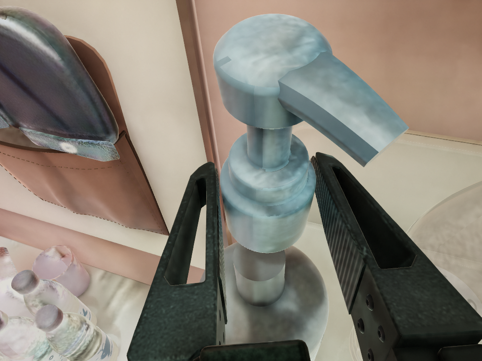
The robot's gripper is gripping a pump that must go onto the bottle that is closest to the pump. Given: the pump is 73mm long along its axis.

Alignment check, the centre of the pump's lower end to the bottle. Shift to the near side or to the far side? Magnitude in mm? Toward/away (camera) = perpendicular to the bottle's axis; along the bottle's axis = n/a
far side, 1.9 mm

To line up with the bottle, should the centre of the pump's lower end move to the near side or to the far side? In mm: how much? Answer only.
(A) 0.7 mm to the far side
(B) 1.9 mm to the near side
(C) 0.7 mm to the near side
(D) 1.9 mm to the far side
D

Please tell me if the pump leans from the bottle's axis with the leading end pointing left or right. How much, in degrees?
left, 1°

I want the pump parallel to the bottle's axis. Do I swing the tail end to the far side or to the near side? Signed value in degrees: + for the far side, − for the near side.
7

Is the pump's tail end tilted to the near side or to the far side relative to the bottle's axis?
near side
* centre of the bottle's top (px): (259, 256)
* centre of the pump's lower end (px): (266, 216)
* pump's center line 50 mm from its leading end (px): (269, 118)
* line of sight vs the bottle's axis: 29°
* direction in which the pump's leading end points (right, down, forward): [0.04, 0.57, 0.82]
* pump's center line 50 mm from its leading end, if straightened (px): (264, 103)
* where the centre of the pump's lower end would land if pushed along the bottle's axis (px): (266, 260)
